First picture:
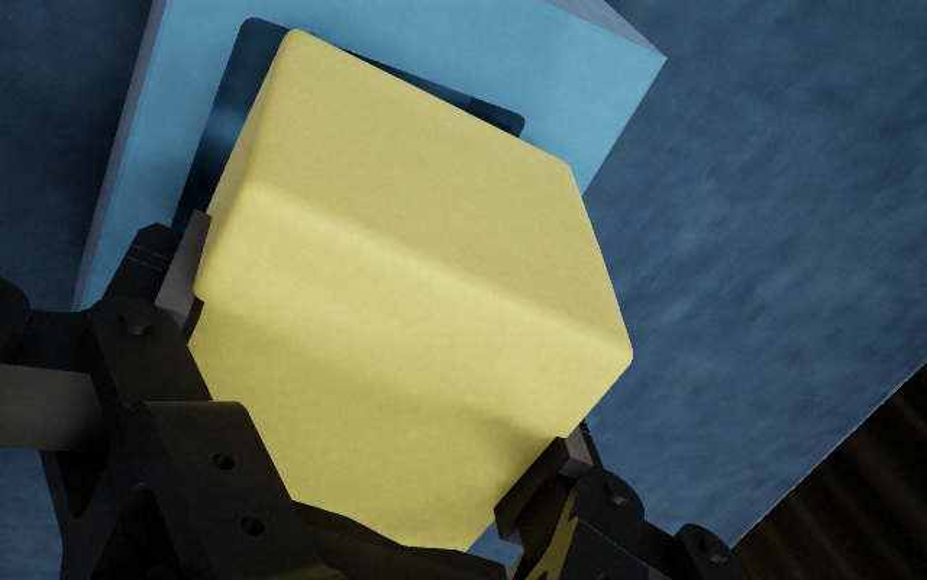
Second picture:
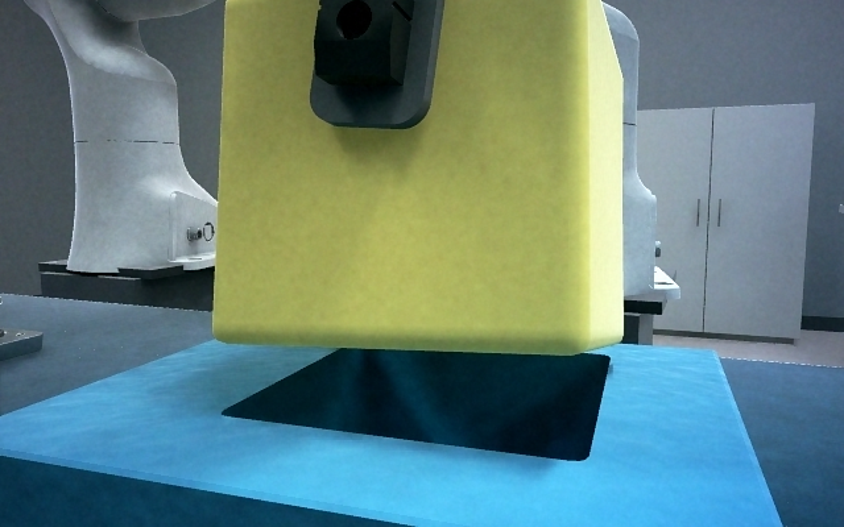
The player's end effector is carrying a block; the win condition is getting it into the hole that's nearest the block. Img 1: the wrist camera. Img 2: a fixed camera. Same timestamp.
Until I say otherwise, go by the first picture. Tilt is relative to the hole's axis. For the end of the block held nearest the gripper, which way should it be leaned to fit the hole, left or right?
right
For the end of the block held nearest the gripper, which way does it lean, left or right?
left
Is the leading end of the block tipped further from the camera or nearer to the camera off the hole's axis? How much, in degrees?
5° further
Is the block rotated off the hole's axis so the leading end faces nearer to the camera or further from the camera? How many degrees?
5° further
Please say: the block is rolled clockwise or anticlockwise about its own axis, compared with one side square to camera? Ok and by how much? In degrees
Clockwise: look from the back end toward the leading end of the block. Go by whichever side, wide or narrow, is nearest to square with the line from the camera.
21° clockwise
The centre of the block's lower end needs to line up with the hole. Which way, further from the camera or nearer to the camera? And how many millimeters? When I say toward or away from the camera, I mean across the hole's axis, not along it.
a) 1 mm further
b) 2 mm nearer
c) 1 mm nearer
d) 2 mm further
b
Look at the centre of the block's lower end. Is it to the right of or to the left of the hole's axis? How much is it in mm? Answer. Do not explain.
6 mm right
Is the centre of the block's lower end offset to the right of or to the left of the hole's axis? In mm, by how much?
6 mm right
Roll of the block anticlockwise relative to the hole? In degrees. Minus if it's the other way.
-3
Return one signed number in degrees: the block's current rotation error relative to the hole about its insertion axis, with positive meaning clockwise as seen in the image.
3
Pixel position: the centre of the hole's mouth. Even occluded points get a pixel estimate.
(341, 196)
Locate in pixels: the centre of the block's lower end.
(371, 217)
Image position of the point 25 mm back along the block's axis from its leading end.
(366, 276)
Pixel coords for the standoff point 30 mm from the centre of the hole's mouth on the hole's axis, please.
(360, 267)
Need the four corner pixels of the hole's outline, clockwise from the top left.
(242, 10), (529, 117), (411, 330), (154, 275)
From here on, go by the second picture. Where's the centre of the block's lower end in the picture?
(444, 344)
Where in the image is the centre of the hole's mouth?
(442, 380)
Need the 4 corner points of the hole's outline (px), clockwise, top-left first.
(213, 415), (363, 335), (612, 354), (587, 463)
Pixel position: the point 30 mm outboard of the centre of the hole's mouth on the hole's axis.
(442, 250)
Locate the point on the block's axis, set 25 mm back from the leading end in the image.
(445, 231)
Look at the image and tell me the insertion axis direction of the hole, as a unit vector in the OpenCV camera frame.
[0.00, 0.99, 0.12]
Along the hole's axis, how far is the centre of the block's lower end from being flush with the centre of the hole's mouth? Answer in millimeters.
10 mm
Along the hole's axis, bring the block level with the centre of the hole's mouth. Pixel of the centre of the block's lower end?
(444, 388)
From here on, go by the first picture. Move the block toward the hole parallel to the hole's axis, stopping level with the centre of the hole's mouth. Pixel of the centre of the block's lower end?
(364, 195)
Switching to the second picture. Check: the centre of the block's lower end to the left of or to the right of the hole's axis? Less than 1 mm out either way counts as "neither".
neither
